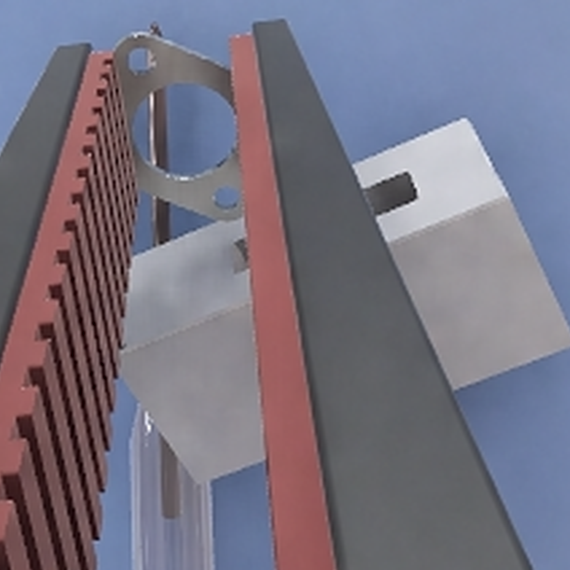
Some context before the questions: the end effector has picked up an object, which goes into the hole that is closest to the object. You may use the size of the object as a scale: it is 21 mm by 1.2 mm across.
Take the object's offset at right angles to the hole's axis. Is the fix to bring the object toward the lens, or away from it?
Toward the lens, 6.3 mm.
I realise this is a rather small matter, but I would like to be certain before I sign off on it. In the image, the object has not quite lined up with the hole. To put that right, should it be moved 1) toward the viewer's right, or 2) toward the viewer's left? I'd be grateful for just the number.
1
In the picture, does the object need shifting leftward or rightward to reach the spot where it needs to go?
It needs shifting rightward.
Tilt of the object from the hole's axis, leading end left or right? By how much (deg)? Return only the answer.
1° right
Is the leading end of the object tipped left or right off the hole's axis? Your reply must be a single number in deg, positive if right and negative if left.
1
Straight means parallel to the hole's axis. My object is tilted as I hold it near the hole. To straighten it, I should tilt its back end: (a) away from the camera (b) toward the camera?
b
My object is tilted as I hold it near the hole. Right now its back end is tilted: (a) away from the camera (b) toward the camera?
a
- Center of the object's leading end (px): [239, 217]
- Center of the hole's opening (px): [322, 221]
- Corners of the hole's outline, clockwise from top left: [232, 242], [409, 169], [419, 199], [233, 275]
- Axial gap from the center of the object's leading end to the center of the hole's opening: 2.9 mm
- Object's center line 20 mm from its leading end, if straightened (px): [171, 102]
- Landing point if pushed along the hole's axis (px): [248, 232]
